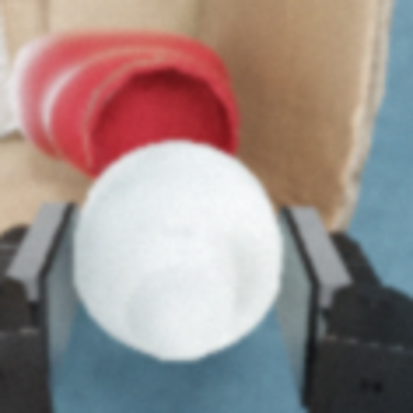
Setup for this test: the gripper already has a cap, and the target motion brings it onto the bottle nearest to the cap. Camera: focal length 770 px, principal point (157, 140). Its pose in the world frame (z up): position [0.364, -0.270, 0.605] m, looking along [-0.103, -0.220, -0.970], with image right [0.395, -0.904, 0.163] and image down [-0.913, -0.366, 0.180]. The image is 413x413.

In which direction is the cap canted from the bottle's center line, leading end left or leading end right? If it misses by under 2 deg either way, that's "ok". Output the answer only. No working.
Right
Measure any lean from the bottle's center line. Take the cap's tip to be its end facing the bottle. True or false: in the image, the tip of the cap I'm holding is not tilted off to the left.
True
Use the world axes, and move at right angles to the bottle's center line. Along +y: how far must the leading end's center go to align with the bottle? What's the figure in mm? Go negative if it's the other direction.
7.4
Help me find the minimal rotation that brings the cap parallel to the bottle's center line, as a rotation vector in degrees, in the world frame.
[8, 8, 0]
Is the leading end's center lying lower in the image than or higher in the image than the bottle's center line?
Lower
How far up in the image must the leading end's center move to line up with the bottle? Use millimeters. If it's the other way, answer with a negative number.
17.9
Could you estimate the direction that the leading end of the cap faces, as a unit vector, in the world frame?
[0.14, -0.14, -0.98]
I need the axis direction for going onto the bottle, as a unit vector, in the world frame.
[0.00, 0.00, -1.00]
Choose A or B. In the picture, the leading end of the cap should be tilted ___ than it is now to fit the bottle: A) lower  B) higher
A
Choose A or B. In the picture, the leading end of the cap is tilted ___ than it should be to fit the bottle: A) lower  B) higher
B
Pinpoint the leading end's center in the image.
(177, 235)
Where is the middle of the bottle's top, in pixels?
(163, 139)
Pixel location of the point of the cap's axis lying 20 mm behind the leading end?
(177, 274)
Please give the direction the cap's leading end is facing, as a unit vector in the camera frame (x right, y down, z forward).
[0.02, -0.25, 0.97]
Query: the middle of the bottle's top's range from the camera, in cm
17.6 cm
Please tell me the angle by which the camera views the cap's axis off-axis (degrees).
22
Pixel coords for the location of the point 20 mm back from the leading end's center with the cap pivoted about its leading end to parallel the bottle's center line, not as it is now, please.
(197, 267)
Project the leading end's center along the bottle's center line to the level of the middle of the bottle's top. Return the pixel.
(164, 214)
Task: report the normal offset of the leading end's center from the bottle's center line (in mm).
17.9
